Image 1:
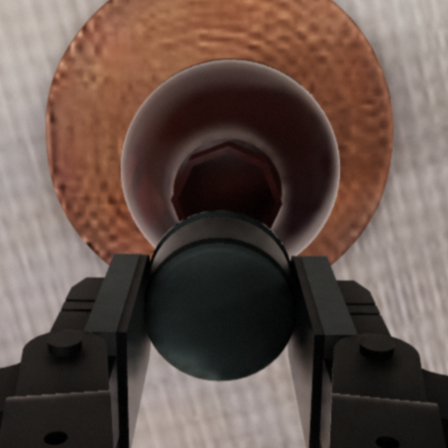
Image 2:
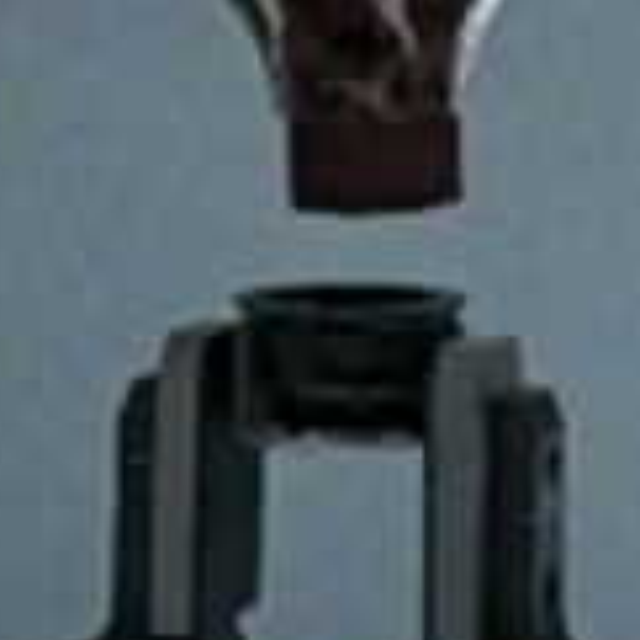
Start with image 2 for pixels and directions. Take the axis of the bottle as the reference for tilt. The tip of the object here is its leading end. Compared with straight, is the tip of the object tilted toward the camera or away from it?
The tip is tilted 6° away from the camera.

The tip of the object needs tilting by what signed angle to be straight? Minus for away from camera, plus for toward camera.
+6°

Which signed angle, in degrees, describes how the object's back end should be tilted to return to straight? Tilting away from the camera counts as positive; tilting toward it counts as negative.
+6°

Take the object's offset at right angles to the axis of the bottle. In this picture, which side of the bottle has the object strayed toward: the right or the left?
It has strayed toward the left.

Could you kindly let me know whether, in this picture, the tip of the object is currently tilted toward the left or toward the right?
The tip is tilted toward the right.

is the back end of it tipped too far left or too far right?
left

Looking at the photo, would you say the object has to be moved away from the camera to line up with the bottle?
Yes

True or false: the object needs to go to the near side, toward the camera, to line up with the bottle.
False

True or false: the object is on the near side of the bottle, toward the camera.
True
